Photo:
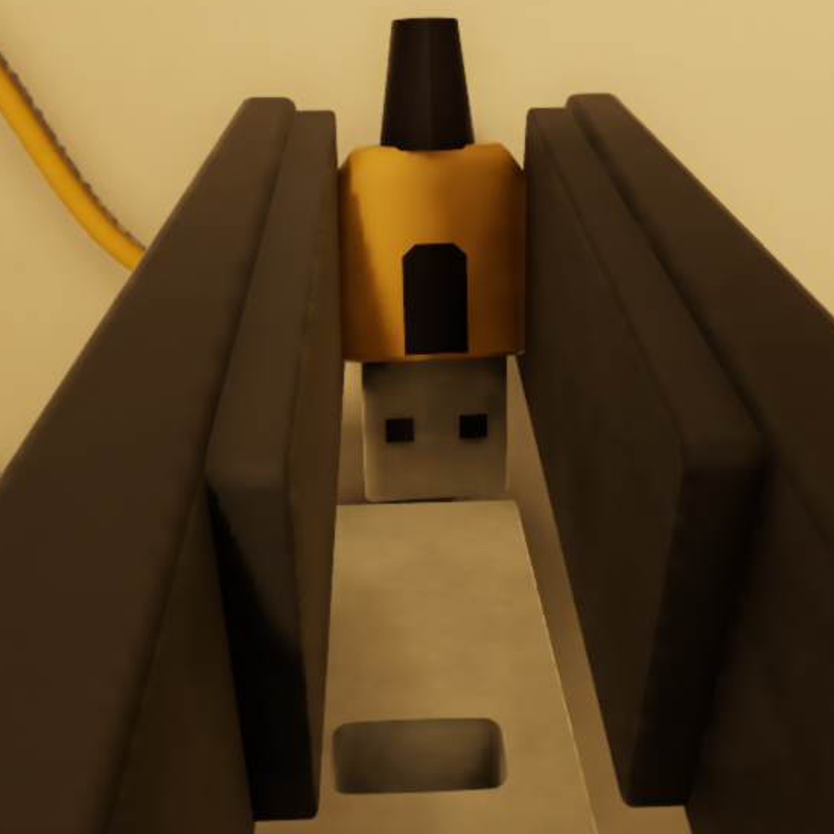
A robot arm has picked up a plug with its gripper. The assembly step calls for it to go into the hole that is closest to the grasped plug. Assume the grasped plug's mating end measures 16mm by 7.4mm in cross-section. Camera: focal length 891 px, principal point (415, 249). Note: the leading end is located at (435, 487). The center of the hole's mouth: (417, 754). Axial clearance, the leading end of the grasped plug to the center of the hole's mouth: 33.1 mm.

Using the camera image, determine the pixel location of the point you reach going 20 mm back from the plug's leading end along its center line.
(430, 258)

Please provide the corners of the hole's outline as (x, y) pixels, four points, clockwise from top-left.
(333, 722), (499, 716), (510, 789), (327, 795)

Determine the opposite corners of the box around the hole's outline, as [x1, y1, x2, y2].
[327, 716, 510, 795]

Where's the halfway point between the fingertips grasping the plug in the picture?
(430, 235)

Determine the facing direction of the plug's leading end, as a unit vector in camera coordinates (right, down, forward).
[0.03, 0.99, 0.17]

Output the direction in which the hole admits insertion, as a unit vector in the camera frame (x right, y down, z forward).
[0.02, 0.96, 0.28]

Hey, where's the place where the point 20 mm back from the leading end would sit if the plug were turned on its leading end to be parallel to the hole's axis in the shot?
(432, 265)

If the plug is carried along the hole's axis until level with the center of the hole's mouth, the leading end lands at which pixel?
(438, 791)

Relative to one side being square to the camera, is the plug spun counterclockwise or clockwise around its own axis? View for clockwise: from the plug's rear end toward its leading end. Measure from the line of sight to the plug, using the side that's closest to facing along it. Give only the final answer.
counterclockwise

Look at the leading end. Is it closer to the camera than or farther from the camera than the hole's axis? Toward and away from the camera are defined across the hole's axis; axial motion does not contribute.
closer

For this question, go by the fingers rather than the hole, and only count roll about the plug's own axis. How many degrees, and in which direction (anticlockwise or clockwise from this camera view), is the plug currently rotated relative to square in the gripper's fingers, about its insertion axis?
3°, anticlockwise

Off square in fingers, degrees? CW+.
-3°

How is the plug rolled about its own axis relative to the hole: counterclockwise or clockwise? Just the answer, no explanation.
counterclockwise

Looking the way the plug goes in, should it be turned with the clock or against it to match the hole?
With it

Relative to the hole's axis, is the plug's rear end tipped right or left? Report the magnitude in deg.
1° left

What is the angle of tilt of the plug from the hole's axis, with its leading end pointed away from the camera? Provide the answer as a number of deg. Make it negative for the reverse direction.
-6

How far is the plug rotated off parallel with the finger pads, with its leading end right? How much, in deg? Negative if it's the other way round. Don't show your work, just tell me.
1

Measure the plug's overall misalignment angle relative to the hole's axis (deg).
6
